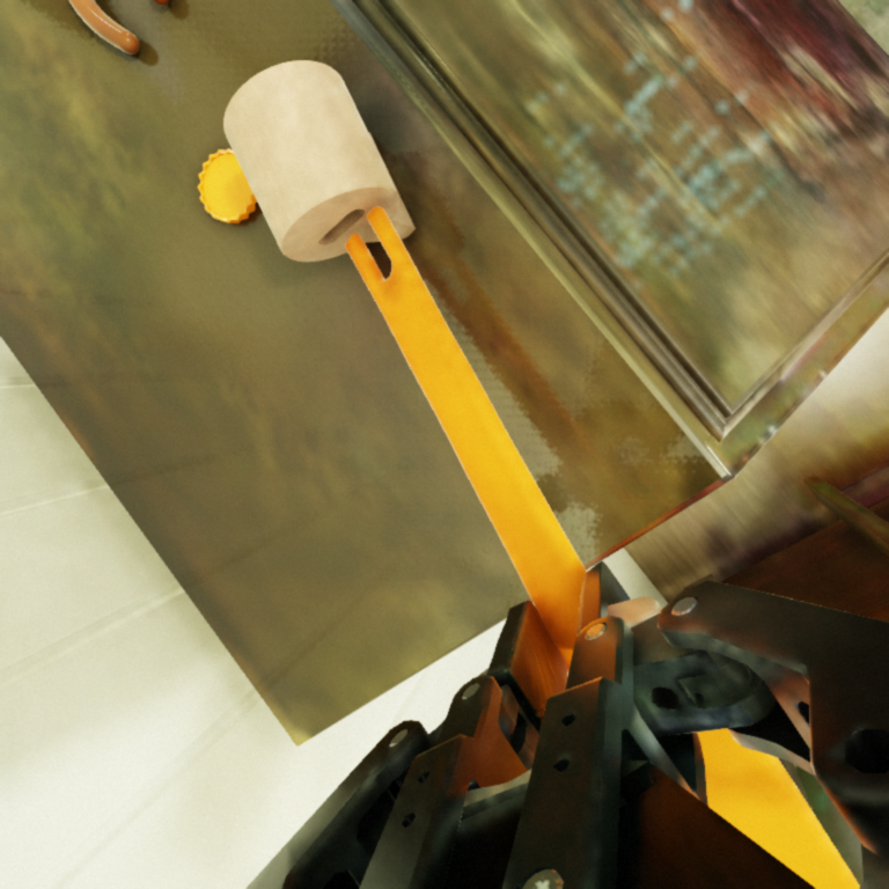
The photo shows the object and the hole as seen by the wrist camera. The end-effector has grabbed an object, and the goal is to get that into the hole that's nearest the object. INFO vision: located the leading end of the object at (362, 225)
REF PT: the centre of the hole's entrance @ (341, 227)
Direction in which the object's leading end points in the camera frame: [-0.45, -0.85, 0.25]
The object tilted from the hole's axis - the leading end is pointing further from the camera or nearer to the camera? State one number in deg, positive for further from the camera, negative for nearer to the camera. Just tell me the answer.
+15.4
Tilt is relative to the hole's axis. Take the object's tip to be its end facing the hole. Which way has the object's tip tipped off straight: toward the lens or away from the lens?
Away from the lens, by 15.4°.
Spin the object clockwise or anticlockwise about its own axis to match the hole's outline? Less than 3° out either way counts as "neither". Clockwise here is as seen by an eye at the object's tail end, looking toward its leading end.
neither
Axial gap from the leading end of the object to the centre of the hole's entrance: 3.5 mm
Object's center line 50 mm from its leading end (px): (423, 335)
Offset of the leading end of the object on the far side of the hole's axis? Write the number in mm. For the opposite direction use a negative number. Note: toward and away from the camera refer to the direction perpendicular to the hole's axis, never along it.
-1.9
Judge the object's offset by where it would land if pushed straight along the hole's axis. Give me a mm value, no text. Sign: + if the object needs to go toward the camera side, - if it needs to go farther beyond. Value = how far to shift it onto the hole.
-1.9
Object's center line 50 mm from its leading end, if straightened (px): (421, 349)
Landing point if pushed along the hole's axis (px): (358, 216)
